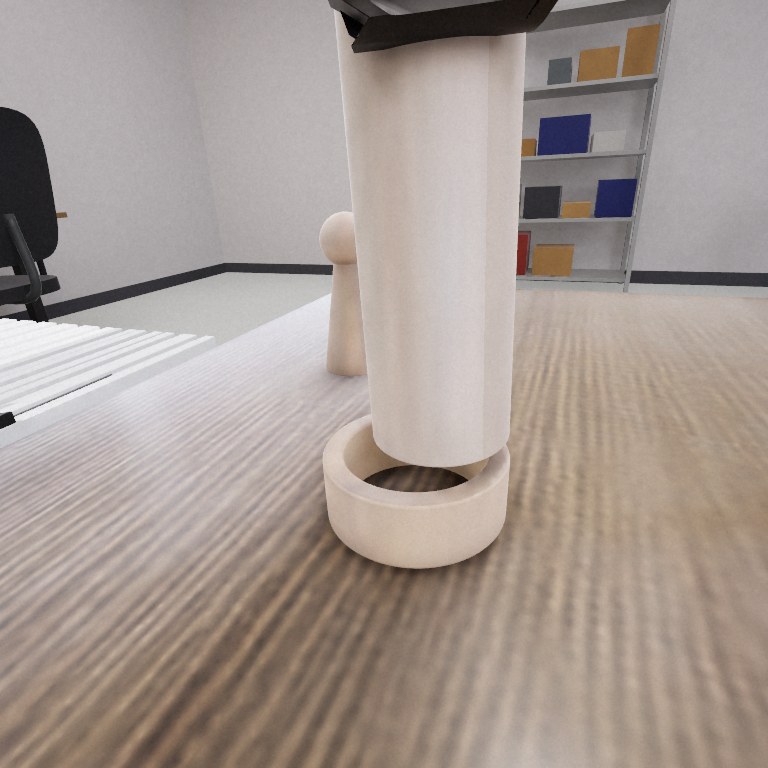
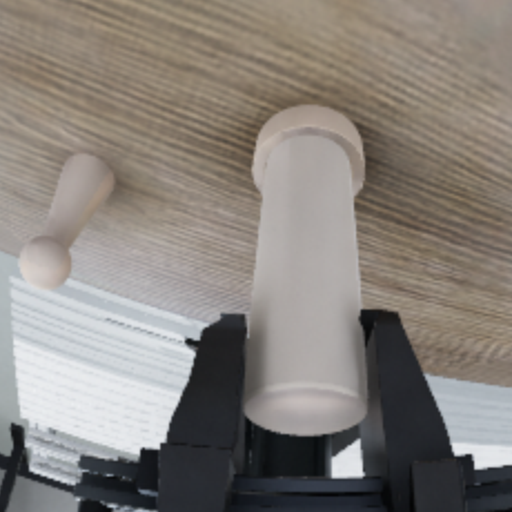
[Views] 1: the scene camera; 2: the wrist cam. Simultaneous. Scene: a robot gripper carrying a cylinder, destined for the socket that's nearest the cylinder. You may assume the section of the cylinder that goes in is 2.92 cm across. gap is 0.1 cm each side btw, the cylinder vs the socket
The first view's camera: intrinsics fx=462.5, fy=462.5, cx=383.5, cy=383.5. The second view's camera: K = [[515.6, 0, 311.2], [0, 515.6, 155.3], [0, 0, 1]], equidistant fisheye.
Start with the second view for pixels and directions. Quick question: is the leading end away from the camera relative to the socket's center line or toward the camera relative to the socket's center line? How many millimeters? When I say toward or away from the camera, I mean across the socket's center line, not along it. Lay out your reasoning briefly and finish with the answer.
The second view: leading end at (308, 168), socket at (308, 174)
The first view: leading end at (440, 430), socket at (414, 447)
Let g be the gap along the axis, d the offset away from the second view's camera, and s the offset to the right in the second view
s ≈ -0.3 mm
In the second view it looks -2.1 mm out along the axis: 0.62 g + 0.79 d = -2.1
In the first view it looks 3.6 mm out along the axis: 0.86 g - 0.05 d - 0.51 s = 3.6
Solving: g = 3.7 mm, d = -5.6 mm
=> Toward, 5.6 mm
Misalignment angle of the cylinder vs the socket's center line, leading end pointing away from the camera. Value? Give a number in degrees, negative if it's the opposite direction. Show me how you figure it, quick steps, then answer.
Leading end at (308, 168)
50 mm back along its center line: (306, 283)
If it were straight, that would be at (306, 279)
The difference has a component of 4.2 px away from the camera
At about 2.32 px/mm, that's 4.2 / 2.32 = 1.8 mm
Its tail end leans asin(1.8 / 50) = 2° that way, so its leading end points toward the camera
=> -2
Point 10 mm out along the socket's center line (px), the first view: (414, 406)
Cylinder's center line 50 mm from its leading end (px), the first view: (432, 180)
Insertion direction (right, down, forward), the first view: [0.04, 0.92, 0.39]
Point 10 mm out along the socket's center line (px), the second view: (308, 192)
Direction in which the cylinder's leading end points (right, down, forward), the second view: [0.00, -0.62, 0.79]
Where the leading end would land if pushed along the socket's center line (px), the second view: (308, 162)
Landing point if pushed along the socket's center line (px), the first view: (439, 445)
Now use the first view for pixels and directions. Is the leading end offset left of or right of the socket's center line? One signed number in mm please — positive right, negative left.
5.5
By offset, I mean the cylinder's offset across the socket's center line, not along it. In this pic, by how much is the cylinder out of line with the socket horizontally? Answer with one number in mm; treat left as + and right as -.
-5.5 mm
